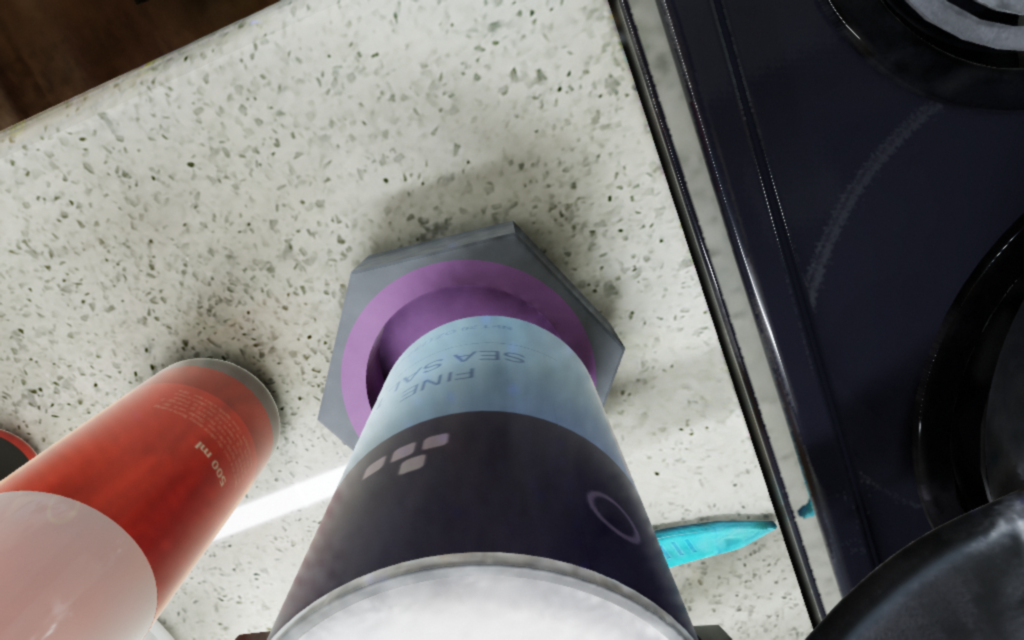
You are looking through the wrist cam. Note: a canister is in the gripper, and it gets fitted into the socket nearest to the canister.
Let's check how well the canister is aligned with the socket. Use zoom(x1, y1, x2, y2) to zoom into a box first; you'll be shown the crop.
zoom(260, 20, 880, 640)
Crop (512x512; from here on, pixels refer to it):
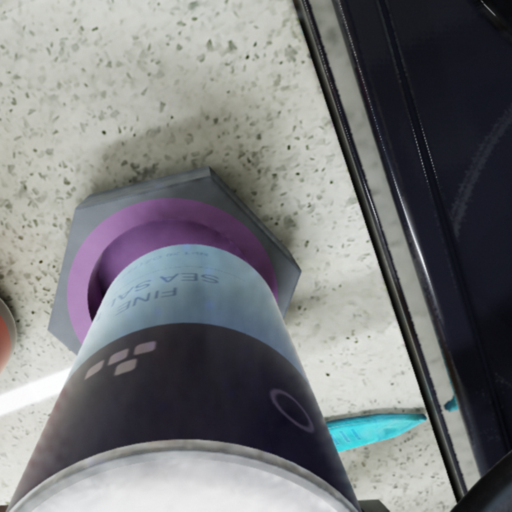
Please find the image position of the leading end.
[189, 332]
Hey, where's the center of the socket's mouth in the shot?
[173, 301]
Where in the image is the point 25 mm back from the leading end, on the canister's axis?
[189, 358]
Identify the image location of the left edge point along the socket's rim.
[87, 296]
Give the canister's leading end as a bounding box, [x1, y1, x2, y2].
[97, 244, 280, 411]
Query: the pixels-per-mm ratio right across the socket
1.9
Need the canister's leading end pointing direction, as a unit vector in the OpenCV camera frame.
[-0.03, -0.28, 0.96]
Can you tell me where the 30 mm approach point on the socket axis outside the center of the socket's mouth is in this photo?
[170, 326]
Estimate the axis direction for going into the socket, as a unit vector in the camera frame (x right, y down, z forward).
[-0.02, -0.29, 0.96]
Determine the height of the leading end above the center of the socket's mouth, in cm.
3.39
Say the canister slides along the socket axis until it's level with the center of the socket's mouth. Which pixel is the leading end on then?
[190, 303]
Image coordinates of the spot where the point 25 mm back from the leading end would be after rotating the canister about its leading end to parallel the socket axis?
[189, 359]
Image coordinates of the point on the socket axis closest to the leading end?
[169, 330]
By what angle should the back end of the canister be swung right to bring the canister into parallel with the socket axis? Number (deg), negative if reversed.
-1
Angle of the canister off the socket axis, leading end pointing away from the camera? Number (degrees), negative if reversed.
0
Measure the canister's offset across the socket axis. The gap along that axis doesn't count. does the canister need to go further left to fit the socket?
yes
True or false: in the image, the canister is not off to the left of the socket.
True
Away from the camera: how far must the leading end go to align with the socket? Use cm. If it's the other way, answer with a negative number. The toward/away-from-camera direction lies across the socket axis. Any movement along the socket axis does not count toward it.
-0.03
